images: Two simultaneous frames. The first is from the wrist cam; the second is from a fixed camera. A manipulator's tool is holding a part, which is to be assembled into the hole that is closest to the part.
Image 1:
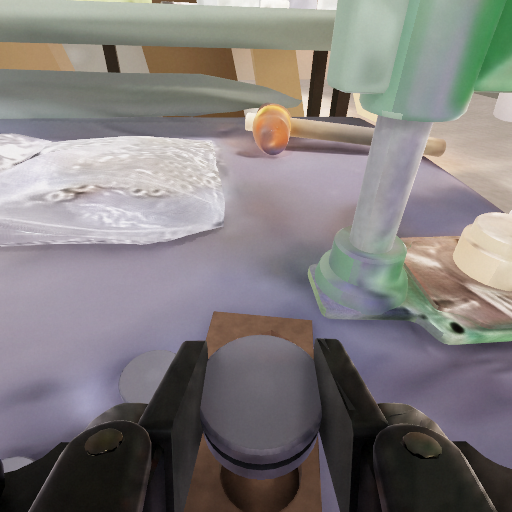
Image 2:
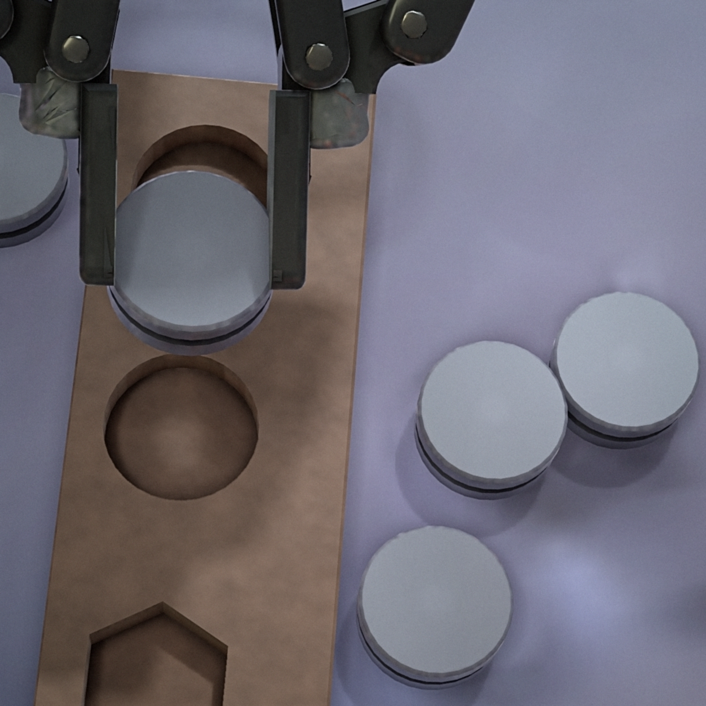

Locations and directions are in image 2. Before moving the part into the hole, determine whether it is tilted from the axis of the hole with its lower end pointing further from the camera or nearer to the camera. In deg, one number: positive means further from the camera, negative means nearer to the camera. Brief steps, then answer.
Lower end at [190, 279]
10 mm back along its center line: [191, 260]
If it were straight, that would be at [189, 260]
The difference has a component of 0.1 px nearer to the camera
At about 4.68 px/mm, that's 0.1 / 4.68 = 0.0 mm
Its tail end leans asin(0.0 / 10) = 0° that way
Final answer: 0

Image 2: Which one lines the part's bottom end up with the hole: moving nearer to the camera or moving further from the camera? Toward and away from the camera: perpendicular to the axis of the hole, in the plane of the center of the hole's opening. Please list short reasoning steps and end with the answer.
Image 2: lower end at [190, 279], hole at [181, 425]
Image 1: lower end at [260, 415], hole at [260, 465]
Let g be the gap along the axis, d the offset away from image 2's camera, and s the offset to the right in image 2
s ≈ 2.4 mm
In image 2 it looks 29.3 mm out along the axis: 0.32 g + 0.95 d - 0.01 s = 29.3
In image 1 it looks 12.2 mm out along the axis: 0.37 g - 0.92 d - 0.11 s = 12.2
Solving: g = 60.1 mm, d = 10.6 mm
Final answer: Nearer

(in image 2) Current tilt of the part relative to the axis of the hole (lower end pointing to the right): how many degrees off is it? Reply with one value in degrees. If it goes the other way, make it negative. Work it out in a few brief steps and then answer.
Lower end at [190, 279]
10 mm back along its center line: [191, 260]
If it were straight, that would be at [189, 260]
The difference has a component of 1.8 px to the right
At about 5.09 px/mm, that's 1.8 / 5.09 = 0.4 mm
Its tail end leans asin(0.4 / 10) = 2° that way, so its lower end points to the left
Final answer: -2

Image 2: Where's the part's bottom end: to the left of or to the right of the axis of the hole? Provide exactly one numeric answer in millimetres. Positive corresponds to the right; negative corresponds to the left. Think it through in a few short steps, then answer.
Lower end at [190, 279], hole at [181, 425]
Gap along the axis ≈ 60.3 mm
Pushed straight in, it lands at [191, 382]
Its miss has a component of 10.7 px to the right
Scale that way ≈ 4.46 px/mm
Offset = 10.7 / 4.46 = 2.4 mm
Final answer: 2.4
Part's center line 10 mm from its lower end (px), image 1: [260, 396]
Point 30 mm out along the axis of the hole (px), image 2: [180, 379]
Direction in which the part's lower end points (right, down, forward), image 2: [-0.10, 0.35, 0.93]
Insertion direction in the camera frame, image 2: [-0.06, 0.35, 0.93]
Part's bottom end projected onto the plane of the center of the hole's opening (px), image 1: [255, 494]
